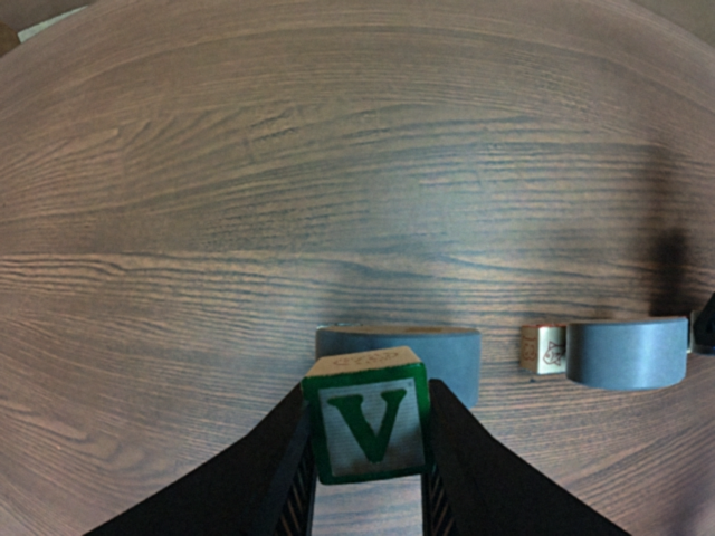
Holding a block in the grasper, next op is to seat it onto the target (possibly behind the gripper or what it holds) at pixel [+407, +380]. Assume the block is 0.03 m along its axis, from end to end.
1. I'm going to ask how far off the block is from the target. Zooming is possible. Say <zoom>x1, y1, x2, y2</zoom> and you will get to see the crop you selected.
<zoom>270, 270, 490, 490</zoom>
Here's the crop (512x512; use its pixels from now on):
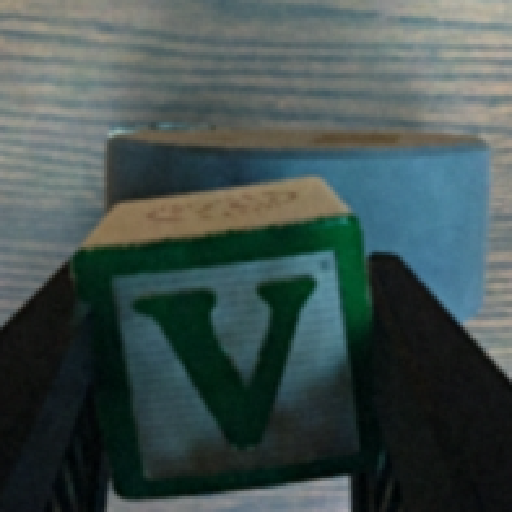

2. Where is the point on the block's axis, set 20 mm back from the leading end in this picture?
(232, 339)

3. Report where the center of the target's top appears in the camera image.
(318, 256)

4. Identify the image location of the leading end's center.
(231, 293)

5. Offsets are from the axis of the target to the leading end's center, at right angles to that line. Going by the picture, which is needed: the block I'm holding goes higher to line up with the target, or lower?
higher

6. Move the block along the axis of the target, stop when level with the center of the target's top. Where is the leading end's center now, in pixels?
(230, 273)

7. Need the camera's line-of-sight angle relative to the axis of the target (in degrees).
13.4

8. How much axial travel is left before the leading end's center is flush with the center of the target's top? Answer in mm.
Unclear when looking along the axis: probably 1 to 14 mm. A look from the side would settle it.

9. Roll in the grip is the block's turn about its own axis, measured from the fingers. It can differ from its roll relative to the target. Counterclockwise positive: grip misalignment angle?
+8.3°

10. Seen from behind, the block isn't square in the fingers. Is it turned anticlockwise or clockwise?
anticlockwise

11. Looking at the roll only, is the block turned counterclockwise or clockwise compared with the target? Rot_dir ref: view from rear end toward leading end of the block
counterclockwise

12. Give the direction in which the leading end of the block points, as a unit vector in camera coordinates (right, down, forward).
[0.03, 0.10, 0.99]

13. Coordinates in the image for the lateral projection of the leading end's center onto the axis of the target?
(329, 274)
